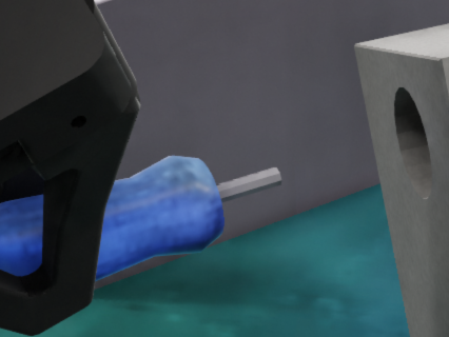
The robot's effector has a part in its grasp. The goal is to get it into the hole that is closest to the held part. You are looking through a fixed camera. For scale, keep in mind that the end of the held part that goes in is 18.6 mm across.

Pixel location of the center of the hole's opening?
[412, 143]

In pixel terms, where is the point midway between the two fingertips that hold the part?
[39, 275]

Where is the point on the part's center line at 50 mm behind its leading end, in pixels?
[51, 244]

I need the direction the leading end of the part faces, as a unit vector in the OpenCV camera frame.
[0.90, -0.27, 0.34]

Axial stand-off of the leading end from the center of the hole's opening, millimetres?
30 mm

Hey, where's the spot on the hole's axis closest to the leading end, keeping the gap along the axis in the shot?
[277, 173]

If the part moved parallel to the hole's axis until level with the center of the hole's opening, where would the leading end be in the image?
[412, 145]

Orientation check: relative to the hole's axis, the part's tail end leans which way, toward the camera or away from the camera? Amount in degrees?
toward, 9°

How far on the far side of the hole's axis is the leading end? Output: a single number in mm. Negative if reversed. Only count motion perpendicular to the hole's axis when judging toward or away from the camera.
0

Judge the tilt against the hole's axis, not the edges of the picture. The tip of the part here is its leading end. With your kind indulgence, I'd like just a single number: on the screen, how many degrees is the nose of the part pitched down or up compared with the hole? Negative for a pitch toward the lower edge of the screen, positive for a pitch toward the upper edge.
+4°

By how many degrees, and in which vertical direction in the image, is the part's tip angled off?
4° up
